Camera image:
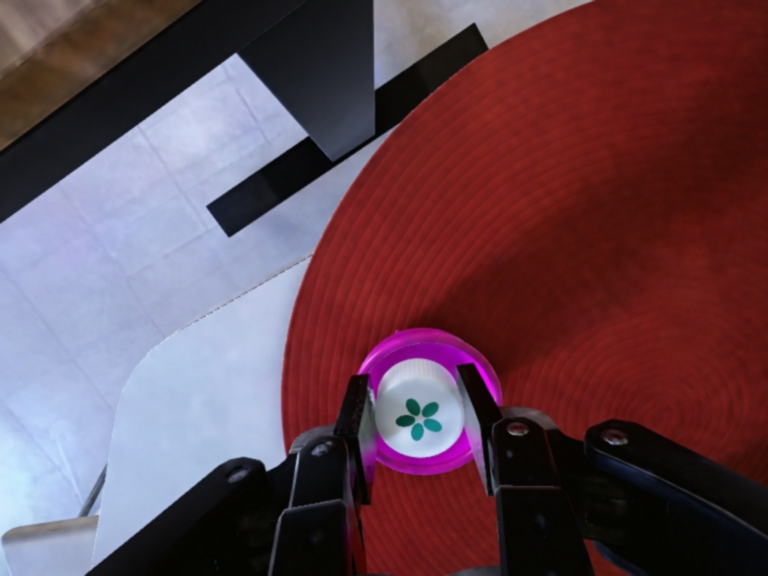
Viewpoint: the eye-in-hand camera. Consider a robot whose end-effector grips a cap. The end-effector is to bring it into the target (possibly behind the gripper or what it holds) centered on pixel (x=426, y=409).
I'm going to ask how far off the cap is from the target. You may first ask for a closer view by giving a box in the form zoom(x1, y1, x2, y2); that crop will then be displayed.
zoom(210, 220, 550, 560)
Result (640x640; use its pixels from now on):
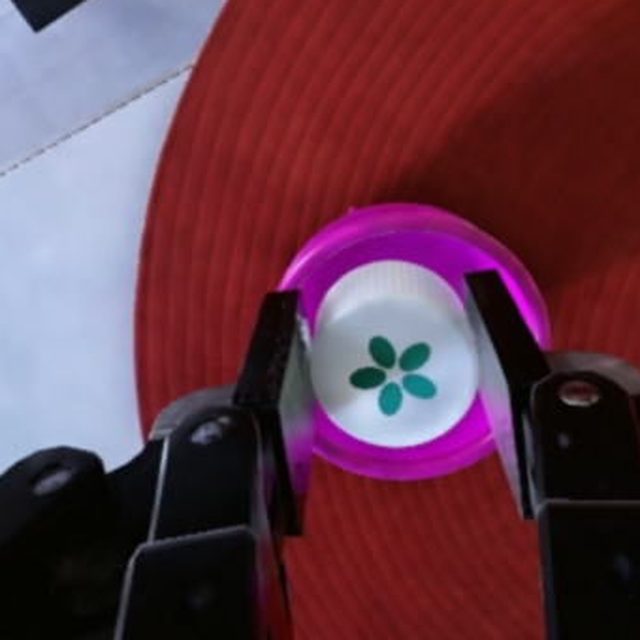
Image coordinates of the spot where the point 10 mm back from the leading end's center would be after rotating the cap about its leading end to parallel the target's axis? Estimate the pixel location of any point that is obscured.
(396, 357)
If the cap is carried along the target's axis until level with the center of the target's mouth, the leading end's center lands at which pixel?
(388, 318)
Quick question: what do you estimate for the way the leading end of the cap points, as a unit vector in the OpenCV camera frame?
[0.05, -0.20, 0.98]
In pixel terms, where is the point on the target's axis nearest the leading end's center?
(410, 368)
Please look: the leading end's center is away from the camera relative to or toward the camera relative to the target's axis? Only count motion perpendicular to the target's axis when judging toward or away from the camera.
Toward
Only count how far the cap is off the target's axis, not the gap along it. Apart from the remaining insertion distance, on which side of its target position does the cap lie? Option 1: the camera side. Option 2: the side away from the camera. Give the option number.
1
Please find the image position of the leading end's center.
(390, 330)
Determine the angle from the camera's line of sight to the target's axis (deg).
31
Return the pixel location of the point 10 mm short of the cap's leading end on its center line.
(393, 356)
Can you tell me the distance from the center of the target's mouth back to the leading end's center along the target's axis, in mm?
5
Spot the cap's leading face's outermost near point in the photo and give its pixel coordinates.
(374, 260)
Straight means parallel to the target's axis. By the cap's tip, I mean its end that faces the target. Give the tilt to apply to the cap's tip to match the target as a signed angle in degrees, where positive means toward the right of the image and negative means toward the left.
-4°
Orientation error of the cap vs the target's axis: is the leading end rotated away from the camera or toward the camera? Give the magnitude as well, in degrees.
1° away
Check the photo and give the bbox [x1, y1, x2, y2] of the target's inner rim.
[277, 231, 537, 470]
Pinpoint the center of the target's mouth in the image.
(407, 355)
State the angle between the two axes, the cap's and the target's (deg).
4
